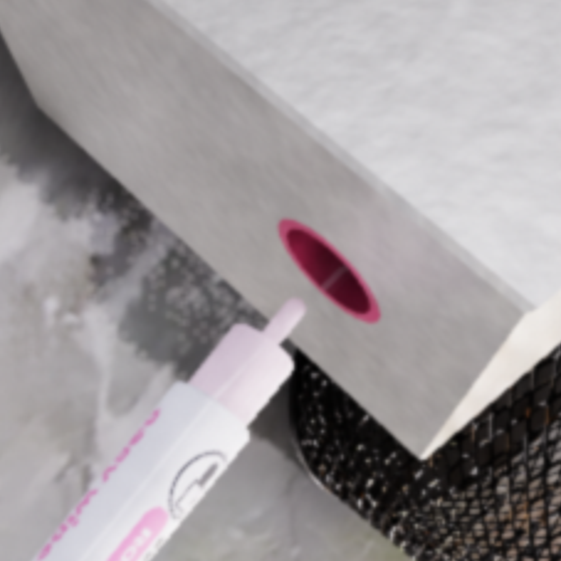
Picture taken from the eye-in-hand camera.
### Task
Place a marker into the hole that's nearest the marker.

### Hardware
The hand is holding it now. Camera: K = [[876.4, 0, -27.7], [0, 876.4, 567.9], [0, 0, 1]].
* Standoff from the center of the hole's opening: 3.2 mm
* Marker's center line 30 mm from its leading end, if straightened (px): [91, 497]
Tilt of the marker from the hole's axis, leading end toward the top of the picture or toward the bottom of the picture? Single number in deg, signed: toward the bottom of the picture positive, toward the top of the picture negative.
-8
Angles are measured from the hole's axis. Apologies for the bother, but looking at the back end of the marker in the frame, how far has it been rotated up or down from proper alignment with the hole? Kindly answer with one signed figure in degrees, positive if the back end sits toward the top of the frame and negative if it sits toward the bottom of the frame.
-8°
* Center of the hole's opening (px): [327, 271]
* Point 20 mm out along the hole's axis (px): [179, 411]
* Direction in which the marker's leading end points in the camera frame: [0.62, -0.78, -0.10]
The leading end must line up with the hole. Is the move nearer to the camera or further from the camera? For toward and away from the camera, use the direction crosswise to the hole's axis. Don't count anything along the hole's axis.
Nearer
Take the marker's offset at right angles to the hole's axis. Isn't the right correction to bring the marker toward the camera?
Yes
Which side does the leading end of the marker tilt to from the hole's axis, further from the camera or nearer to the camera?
Further
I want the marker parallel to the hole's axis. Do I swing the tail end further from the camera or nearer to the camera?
Further
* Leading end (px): [301, 300]
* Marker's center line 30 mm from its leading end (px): [119, 523]
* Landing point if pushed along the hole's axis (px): [325, 278]
